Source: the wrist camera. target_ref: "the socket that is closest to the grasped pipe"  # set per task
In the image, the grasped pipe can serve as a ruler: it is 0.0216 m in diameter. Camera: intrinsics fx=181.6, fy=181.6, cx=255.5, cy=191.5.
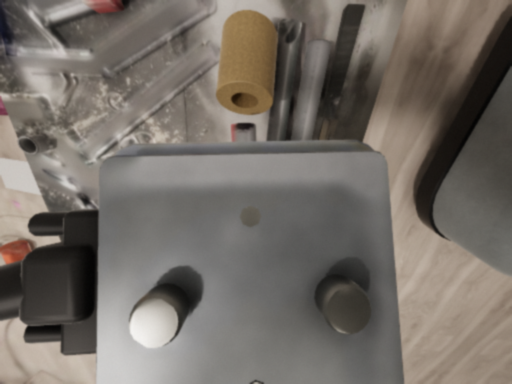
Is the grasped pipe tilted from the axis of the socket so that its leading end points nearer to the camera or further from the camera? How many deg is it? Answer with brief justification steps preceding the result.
If it were straight, the grasped pipe would be seen about 66° from end-on
It's seen about 80° from end-on
Its rear end leans 80 - 66 = 14° further from the camera, so its leading end points nearer to the camera
Final answer: Nearer, 14°

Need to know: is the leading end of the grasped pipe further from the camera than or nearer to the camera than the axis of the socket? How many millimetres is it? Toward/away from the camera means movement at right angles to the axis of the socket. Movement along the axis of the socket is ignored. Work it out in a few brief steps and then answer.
Leading end at (243, 125), socket at (244, 100)
Gap along the axis ≈ 20.6 mm
Pushed straight in, it lands at (245, 102)
Its miss has a component of 1.1 px further from the camera
Scale that way ≈ 0.65 px/mm
Offset = 1.1 / 0.65 = 1.7 mm
Final answer: Further, 1.7 mm

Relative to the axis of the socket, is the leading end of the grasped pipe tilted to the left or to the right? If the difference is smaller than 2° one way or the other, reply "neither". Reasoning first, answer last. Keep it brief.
Leading end at (243, 125)
10 mm back along its center line: (243, 137)
If it were straight, that would be at (242, 136)
The difference has a component of 1.6 px to the right
At about 1.17 px/mm, that's 1.6 / 1.17 = 1.4 mm
Its rear end leans asin(1.4 / 10) = 8° that way, so its leading end points to the left
Final answer: Left
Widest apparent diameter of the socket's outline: 27 px
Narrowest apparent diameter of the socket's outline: 15 px
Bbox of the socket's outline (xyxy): [231, 92, 258, 108]
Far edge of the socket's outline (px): (244, 108)
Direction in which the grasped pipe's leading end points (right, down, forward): [-0.04, -0.98, -0.18]
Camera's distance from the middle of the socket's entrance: 17.4 cm
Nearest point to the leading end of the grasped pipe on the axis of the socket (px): (242, 124)
